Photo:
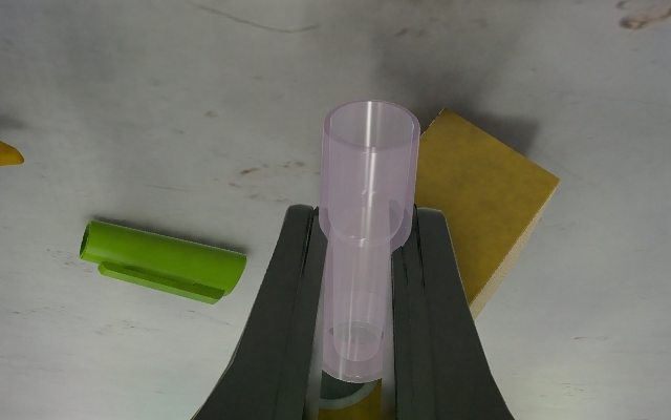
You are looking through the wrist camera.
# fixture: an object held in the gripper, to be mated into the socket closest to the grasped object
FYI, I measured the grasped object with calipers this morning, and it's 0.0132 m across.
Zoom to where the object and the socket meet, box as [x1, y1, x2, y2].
[170, 40, 550, 420]
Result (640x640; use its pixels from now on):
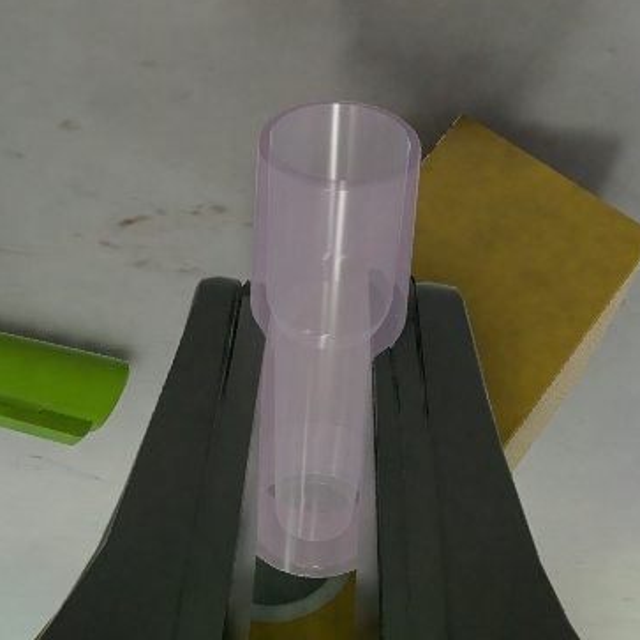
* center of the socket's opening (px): (271, 530)
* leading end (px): (313, 520)
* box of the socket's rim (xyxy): [197, 459, 345, 605]
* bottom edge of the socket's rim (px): (271, 605)
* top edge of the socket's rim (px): (271, 459)
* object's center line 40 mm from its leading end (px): (340, 140)
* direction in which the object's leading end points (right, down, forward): [-0.03, 0.78, 0.62]
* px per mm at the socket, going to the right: 10.7
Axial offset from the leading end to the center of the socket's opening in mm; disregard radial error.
Unclear from nearly end-on: about 1 to 14 mm. A look from the side would help.
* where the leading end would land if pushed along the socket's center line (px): (313, 534)
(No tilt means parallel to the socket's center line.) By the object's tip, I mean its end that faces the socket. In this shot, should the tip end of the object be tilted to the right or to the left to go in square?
It should be tilted to the right.
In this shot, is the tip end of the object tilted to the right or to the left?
It's tilted to the left.
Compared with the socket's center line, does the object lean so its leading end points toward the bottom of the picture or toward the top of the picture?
down
